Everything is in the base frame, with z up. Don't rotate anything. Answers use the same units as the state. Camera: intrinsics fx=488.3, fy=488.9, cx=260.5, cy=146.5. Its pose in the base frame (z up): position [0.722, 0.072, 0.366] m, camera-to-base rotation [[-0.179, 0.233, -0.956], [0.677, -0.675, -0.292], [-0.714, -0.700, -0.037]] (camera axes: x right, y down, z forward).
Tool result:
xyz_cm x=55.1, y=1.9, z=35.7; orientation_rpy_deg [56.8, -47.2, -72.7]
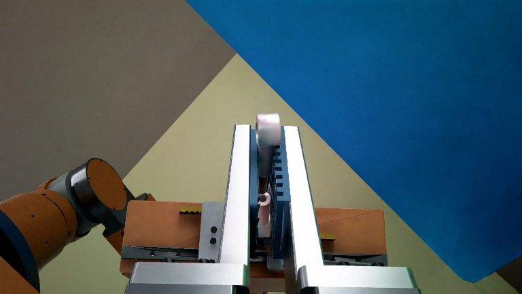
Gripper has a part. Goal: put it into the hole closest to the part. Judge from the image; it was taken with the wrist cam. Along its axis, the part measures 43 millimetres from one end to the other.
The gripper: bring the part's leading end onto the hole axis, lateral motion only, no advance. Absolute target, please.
x=55.0, y=2.0, z=35.7
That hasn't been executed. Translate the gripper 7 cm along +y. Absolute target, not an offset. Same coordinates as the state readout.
x=55.1, y=8.9, z=35.7
